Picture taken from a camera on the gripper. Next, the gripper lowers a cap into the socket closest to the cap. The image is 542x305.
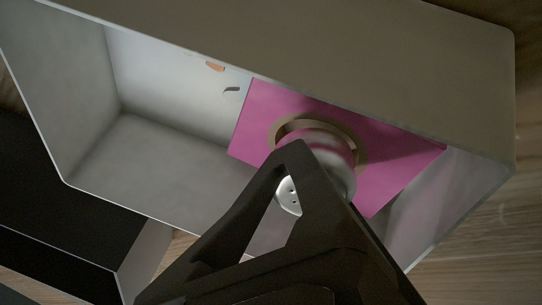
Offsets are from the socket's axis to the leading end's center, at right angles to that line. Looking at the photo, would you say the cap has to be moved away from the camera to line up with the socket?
Yes
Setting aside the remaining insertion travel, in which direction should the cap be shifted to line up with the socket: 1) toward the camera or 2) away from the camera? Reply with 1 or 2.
2
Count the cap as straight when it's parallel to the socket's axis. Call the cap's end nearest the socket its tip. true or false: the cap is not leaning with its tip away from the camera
false
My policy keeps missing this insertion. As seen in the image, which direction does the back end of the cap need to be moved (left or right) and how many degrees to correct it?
Left, 12 degrees
